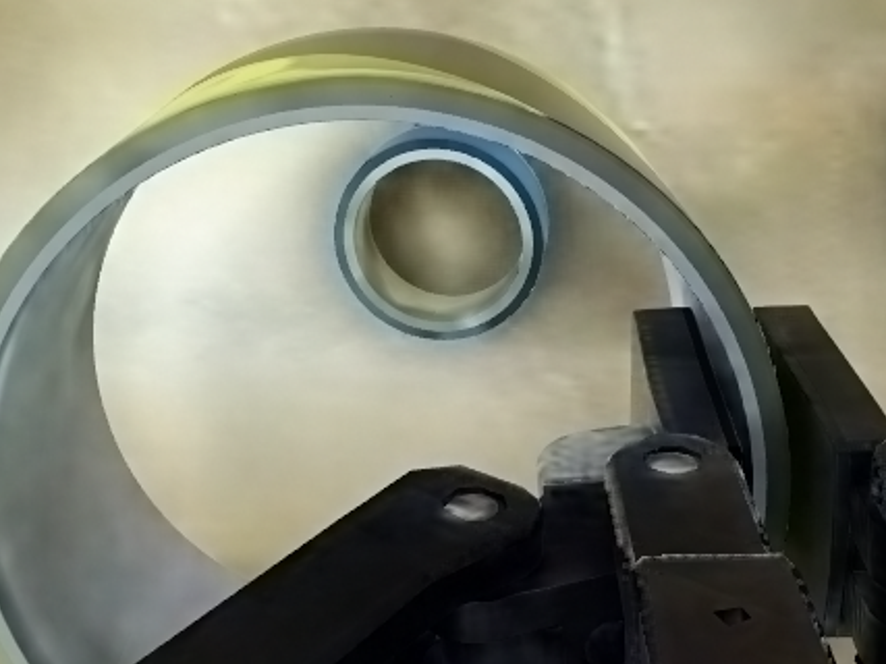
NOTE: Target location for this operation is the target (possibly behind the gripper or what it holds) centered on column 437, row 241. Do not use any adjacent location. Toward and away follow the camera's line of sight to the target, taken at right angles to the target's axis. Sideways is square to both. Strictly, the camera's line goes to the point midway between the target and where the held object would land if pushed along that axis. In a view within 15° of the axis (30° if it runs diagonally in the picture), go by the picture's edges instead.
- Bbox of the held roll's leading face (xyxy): [62, 27, 702, 639]
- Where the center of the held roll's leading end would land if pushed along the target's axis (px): x=436, y=251
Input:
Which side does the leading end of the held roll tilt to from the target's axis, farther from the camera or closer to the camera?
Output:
Farther
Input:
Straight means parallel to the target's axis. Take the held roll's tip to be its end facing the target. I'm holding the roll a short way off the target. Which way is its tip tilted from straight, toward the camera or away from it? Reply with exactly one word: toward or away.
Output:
away
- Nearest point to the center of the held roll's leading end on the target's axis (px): x=387, y=339
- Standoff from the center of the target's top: 0.0430 m
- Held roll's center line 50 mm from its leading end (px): x=368, y=496
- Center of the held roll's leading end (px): x=386, y=350
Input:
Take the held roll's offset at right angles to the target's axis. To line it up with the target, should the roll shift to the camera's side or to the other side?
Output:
the camera's side
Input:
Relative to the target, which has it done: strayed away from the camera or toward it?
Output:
away
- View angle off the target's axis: 20 degrees
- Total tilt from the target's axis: 10 degrees
